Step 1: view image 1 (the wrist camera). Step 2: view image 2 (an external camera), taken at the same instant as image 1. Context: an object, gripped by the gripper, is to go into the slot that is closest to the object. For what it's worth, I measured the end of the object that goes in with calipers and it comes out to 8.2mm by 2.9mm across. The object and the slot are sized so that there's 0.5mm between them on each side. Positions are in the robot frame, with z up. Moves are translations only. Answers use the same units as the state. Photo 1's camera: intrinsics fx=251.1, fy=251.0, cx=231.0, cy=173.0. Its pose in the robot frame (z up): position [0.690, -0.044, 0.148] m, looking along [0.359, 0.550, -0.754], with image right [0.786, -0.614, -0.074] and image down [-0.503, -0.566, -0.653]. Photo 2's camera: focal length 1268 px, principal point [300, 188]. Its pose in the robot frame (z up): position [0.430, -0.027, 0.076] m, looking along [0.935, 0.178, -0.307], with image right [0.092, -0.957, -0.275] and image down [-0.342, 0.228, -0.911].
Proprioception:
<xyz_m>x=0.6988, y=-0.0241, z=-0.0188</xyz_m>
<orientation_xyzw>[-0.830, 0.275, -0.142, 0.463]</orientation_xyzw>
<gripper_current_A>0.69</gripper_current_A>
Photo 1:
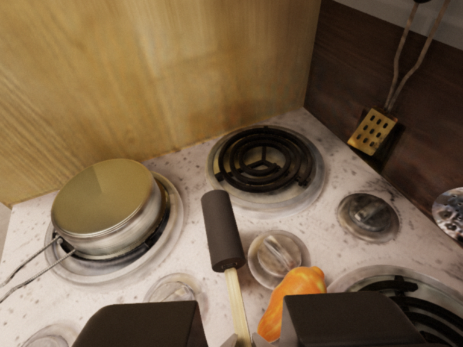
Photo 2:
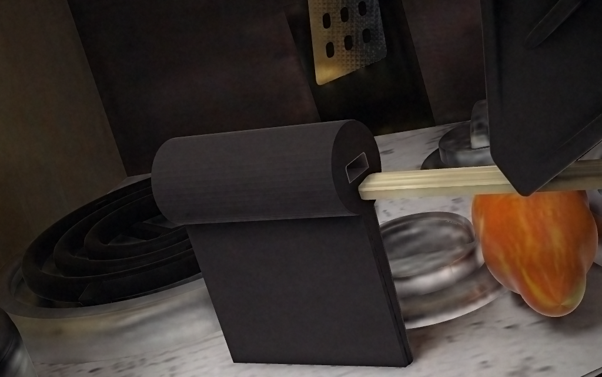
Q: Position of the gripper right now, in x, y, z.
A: x=0.6988, y=-0.0241, z=-0.0188
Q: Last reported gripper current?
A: 0.69 A
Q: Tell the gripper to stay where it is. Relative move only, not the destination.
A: x=0.0000, y=0.0000, z=0.0000
